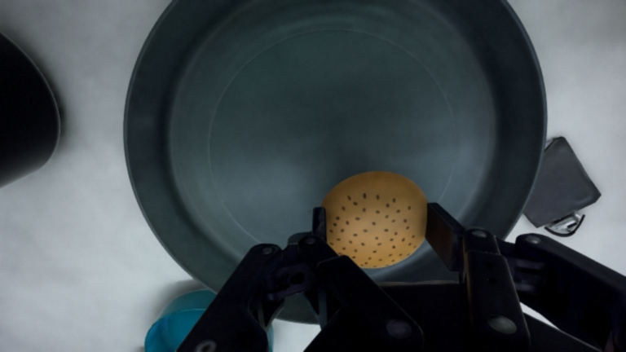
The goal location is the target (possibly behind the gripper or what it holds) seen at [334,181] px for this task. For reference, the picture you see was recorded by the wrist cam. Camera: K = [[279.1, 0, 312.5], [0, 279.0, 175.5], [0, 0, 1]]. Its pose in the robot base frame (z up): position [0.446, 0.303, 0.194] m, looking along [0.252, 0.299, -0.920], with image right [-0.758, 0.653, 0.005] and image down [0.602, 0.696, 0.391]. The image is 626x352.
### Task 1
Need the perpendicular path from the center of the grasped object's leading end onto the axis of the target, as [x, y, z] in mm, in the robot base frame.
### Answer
[3.5, -32.0, 0.0]
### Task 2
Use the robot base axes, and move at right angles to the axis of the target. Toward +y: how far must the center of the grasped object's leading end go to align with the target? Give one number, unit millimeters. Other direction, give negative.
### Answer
-32
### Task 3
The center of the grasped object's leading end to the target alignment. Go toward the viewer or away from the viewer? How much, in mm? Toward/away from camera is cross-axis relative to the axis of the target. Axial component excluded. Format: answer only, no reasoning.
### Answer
28 mm toward
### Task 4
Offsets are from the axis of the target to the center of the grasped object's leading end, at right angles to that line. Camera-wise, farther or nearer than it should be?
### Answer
Farther
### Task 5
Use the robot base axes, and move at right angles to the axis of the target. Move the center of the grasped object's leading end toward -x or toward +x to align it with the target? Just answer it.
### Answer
+x
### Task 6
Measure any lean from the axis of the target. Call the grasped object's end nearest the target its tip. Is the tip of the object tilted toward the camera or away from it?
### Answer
toward
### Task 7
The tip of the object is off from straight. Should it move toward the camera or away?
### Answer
away
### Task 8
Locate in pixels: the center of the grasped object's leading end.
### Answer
(371, 217)
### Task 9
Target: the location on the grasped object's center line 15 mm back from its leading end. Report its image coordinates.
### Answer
(377, 232)
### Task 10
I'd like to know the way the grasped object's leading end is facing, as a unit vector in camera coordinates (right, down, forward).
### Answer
[-0.03, -0.45, 0.89]
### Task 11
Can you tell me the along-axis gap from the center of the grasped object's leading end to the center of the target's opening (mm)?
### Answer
5
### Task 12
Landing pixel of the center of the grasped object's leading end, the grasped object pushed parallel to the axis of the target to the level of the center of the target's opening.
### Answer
(370, 212)
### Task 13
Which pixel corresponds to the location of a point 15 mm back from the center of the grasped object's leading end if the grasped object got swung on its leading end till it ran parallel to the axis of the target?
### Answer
(377, 230)
